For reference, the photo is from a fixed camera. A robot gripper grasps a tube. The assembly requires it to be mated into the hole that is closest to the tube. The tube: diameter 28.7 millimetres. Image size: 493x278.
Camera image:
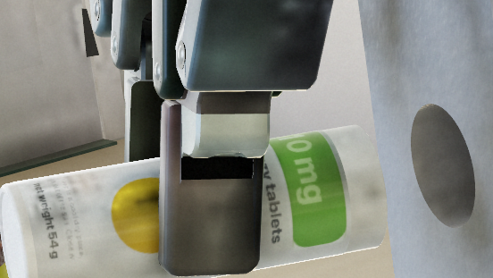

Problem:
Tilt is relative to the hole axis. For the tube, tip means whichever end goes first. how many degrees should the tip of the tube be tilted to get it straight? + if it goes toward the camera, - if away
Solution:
-6°
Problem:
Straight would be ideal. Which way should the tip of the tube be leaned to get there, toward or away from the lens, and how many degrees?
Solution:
Away from the lens, 6°
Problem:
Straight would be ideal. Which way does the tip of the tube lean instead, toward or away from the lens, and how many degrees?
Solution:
Toward the lens, 6°
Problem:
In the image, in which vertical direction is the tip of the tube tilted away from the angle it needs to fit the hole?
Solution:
Down
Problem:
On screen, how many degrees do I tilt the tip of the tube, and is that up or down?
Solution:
4°, up
